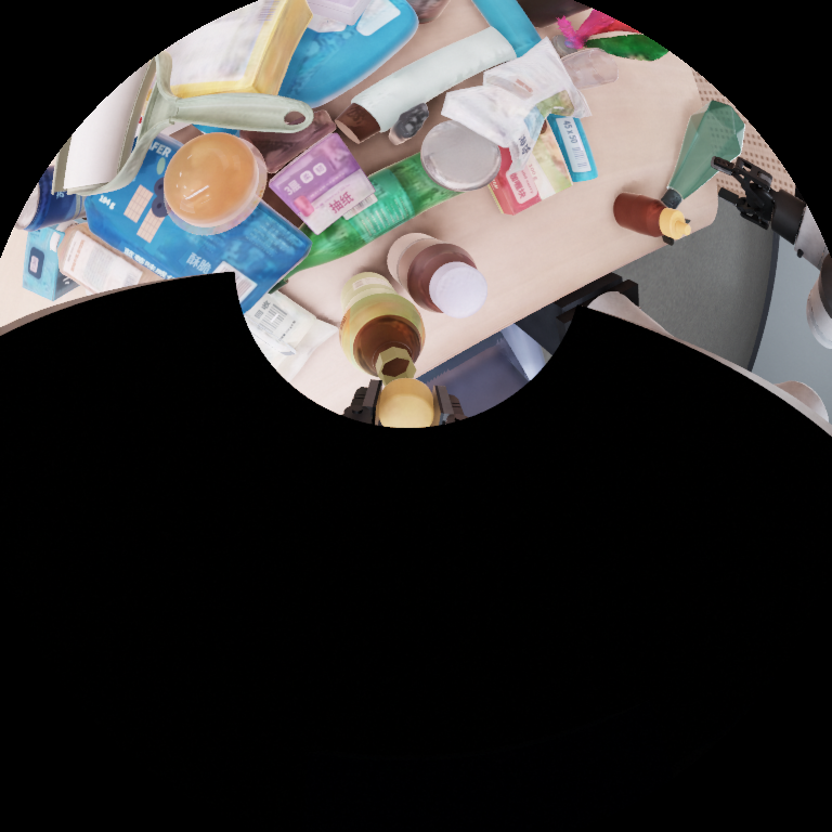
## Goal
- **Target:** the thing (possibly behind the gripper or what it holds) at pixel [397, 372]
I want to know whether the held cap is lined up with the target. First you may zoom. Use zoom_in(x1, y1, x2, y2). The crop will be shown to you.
zoom_in(340, 340, 460, 460)
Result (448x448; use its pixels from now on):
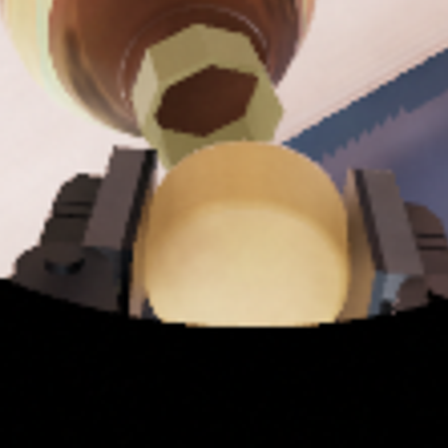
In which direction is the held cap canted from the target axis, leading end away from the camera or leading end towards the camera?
Away
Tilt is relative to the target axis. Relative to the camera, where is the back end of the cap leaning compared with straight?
Toward the camera
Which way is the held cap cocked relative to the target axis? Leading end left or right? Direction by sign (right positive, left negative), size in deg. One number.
13
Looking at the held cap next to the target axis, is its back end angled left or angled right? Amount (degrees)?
Left, 13°
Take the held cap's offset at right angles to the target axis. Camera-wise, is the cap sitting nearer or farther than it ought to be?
farther
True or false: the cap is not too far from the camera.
False
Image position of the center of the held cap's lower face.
(247, 220)
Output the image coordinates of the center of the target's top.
(213, 121)
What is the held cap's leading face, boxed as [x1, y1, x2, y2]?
[148, 137, 345, 296]
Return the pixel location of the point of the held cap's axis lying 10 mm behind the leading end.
(246, 260)
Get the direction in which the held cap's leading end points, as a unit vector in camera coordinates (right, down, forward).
[-0.01, -0.63, 0.78]
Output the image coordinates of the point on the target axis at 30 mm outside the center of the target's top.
(250, 220)
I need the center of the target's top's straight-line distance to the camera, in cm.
20.1 cm
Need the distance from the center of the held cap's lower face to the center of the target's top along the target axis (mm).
27.8 mm
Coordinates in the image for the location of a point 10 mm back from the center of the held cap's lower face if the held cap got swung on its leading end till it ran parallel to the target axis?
(261, 259)
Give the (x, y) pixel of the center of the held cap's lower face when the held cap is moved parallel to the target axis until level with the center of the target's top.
(213, 129)
